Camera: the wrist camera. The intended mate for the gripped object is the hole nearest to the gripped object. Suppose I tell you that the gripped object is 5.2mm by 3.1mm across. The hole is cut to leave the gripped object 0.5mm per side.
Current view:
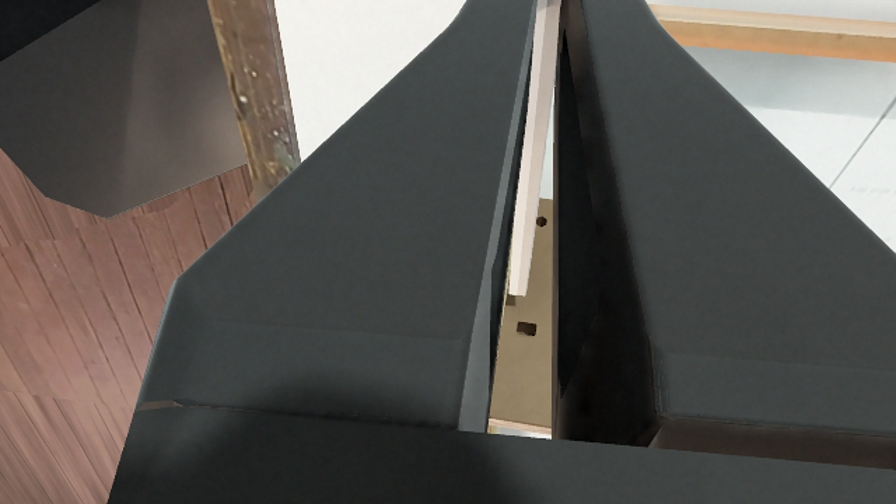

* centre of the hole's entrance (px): (526, 328)
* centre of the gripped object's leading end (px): (517, 290)
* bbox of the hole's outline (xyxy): [515, 321, 537, 336]
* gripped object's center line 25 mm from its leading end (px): (521, 257)
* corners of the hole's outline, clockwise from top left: (517, 321), (537, 324), (535, 336), (515, 333)
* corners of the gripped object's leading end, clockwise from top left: (510, 284), (527, 287), (525, 297), (508, 293)
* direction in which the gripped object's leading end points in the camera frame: [0.05, 0.41, 0.91]
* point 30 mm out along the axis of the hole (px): (532, 301)
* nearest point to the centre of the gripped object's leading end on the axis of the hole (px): (529, 316)
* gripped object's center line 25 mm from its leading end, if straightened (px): (521, 262)
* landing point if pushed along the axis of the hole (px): (516, 304)
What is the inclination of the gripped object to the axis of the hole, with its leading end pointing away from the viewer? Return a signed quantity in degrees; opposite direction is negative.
-3
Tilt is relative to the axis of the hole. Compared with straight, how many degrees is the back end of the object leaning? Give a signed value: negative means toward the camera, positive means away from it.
+3°
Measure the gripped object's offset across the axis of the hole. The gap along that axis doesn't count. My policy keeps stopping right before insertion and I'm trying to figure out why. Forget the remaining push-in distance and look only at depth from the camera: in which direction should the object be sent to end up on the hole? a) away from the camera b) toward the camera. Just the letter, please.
b
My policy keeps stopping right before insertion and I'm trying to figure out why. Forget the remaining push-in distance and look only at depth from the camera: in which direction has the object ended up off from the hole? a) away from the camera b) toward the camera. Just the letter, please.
a
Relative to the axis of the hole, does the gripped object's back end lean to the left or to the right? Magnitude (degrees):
1 deg left
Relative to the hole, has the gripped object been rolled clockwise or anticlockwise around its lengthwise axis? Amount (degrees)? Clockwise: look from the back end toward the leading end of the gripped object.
3 deg clockwise
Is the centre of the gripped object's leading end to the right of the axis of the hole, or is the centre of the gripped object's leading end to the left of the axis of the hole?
left
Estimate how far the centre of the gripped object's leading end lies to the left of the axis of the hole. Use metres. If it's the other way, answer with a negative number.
0.005
